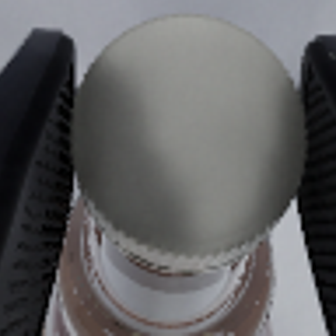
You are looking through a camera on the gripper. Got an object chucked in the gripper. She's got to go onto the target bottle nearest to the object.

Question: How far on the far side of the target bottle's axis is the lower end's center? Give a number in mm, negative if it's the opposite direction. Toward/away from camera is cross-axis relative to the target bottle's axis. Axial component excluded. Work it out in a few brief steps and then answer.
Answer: Lower end at [184, 151], target bottle at [173, 200]
Gap along the axis ≈ 8.6 mm
Pushed straight on, it lands at [180, 176]
Its miss has a component of 25.2 px farther from the camera
Scale that way ≈ 6.63 px/mm
Offset = 25.2 / 6.63 = 3.8 mm
Answer: 3.8

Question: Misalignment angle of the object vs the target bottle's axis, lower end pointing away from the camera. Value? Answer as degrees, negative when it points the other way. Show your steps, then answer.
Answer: If it were straight, the object would be seen about 25° from end-on
It's seen about 13° from end-on
Its upper end leans 25 - 13 = 12° closer to the camera, so its lower end points farther from the camera
Answer: 12
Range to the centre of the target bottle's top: 13.6 cm
